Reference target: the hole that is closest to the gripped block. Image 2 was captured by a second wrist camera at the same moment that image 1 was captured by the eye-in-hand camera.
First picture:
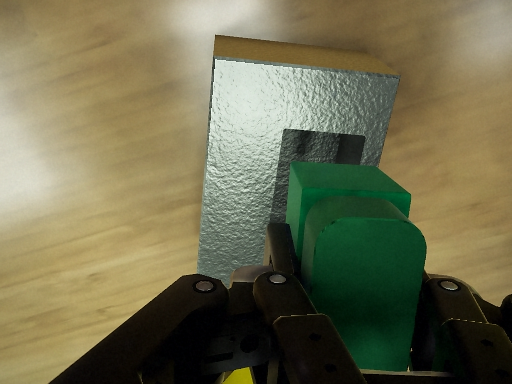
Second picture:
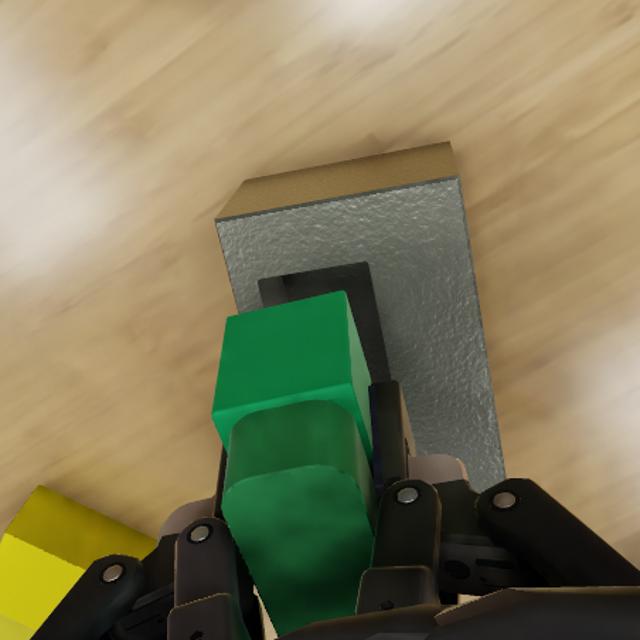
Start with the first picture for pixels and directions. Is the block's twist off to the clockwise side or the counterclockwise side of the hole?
counterclockwise
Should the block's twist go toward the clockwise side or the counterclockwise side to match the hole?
clockwise
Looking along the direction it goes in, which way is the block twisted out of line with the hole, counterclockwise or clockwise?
It's twisted 3° counterclockwise out of line.
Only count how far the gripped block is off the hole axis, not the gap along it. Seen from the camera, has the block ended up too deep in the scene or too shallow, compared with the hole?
Too deep
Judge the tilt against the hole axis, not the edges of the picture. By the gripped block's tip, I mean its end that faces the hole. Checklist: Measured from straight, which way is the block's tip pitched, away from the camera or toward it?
The tip is pitched 12° away from the camera.
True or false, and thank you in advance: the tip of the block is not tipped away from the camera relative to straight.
False
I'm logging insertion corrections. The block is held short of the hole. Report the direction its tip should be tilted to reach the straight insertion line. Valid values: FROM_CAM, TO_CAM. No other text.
TO_CAM
